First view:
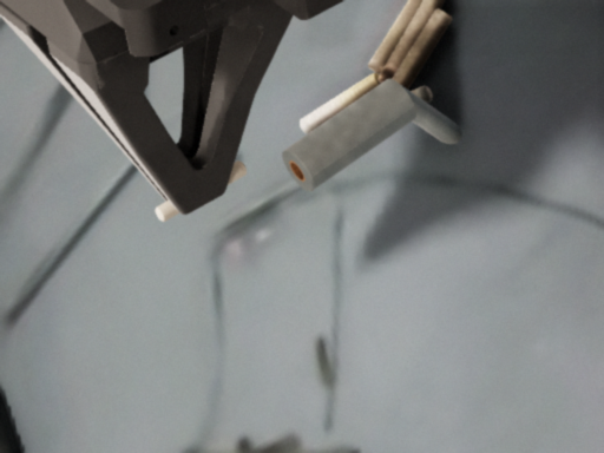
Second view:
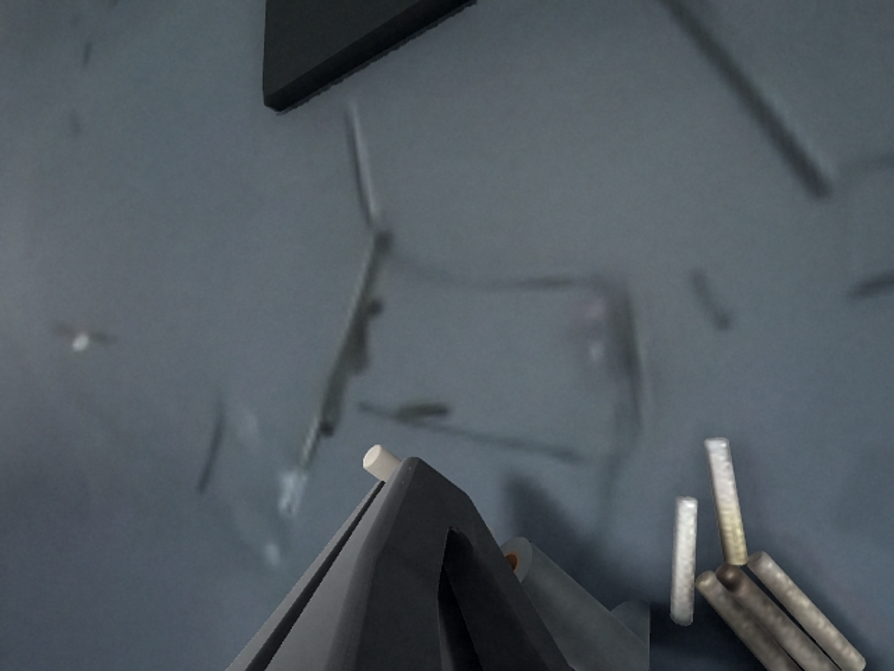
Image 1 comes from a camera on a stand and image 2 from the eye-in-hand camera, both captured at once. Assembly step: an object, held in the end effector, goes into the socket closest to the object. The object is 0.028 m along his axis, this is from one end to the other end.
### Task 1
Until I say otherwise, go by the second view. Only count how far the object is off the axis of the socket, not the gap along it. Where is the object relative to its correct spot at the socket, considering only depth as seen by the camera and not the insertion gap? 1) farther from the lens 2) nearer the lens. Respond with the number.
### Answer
2
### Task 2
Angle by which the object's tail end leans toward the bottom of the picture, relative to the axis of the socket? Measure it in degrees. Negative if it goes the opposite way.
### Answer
3
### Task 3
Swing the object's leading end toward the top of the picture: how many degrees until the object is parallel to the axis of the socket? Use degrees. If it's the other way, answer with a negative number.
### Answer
-3
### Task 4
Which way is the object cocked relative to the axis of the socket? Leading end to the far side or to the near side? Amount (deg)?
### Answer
5 deg to the far side
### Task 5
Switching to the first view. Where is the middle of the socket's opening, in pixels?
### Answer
(297, 171)
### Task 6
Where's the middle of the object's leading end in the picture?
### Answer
(242, 167)
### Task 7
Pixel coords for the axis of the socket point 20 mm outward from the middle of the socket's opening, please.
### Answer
(240, 210)
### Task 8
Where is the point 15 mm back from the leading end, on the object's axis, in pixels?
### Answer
(198, 192)
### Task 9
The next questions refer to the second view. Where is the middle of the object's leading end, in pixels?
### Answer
(486, 541)
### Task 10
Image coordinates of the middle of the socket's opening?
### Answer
(506, 566)
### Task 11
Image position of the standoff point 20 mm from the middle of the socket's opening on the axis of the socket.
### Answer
(436, 507)
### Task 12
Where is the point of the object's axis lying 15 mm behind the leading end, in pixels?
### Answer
(427, 497)
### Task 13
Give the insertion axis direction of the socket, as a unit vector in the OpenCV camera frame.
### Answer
[0.69, 0.67, 0.25]
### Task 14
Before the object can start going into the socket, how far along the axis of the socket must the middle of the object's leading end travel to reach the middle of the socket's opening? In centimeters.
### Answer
1.26 cm
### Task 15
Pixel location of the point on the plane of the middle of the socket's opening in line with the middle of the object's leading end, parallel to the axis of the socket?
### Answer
(532, 581)
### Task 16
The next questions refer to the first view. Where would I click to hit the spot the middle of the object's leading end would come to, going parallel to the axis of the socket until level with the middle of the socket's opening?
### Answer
(278, 142)
